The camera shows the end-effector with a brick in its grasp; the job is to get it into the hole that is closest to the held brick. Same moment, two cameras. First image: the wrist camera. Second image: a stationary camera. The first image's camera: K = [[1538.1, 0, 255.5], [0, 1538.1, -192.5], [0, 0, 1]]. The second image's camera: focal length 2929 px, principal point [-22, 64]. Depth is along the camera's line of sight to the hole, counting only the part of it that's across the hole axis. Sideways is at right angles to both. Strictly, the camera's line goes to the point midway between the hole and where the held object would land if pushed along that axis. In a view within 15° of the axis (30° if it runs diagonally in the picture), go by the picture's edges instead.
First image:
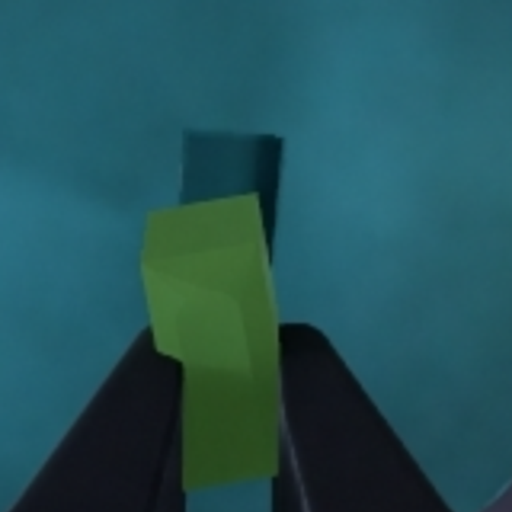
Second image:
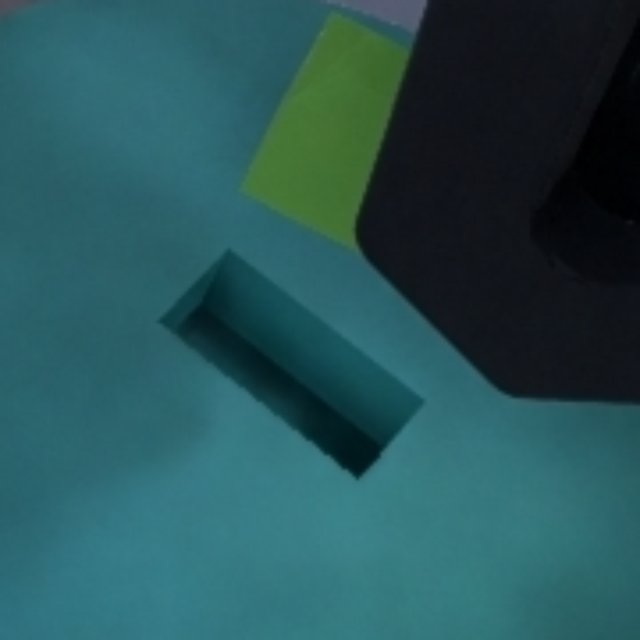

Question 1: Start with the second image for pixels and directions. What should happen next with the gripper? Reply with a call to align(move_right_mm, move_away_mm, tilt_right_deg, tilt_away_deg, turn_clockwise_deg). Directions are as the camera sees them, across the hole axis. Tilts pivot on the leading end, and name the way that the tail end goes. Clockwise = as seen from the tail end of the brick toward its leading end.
align(0.4, 0.0, -2, 0, 15)
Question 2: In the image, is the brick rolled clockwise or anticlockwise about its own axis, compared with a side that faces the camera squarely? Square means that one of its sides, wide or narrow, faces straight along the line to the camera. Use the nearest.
anticlockwise
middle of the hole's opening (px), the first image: [226, 230]
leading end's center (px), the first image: [222, 307]
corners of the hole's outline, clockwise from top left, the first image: [183, 128], [285, 136], [269, 330], [168, 323]
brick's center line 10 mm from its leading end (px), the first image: [220, 370]
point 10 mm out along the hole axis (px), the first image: [224, 273]
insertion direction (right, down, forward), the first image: [0.00, -0.06, 1.00]
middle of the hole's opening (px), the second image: [292, 361]
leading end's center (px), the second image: [375, 206]
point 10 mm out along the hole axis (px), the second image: [340, 278]
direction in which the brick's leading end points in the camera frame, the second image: [-0.25, 0.60, 0.76]
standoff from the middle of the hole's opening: 1.8 cm
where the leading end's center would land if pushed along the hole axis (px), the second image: [287, 359]
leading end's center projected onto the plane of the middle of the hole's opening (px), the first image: [226, 226]
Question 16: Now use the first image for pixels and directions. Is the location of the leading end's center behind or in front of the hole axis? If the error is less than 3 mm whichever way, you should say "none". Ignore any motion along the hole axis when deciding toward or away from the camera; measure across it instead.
none
